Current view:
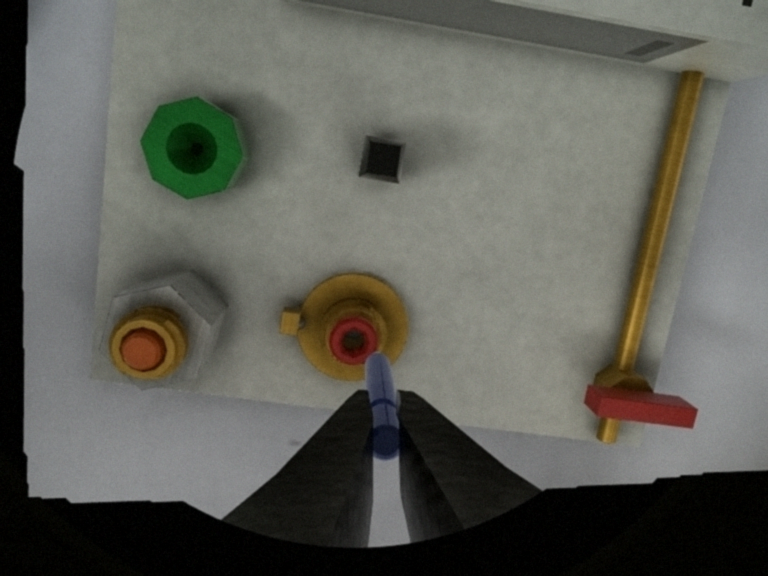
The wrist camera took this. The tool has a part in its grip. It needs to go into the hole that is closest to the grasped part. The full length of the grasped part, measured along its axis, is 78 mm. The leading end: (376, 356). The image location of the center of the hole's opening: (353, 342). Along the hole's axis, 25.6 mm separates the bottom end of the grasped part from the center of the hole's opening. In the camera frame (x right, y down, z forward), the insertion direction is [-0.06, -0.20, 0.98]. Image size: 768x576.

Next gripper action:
Tilt the part's back end 4.6° away from the camera, pivoting on its leading end. Shift the part 7.4 mm left and 2.0 mm away from the camera. Then push it straight in.

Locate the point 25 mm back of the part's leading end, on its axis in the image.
(378, 377)

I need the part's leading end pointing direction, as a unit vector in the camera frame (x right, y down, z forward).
[-0.04, -0.12, 0.99]

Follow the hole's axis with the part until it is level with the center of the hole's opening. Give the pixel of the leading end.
(373, 335)

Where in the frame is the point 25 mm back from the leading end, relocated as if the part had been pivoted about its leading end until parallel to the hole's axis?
(381, 383)
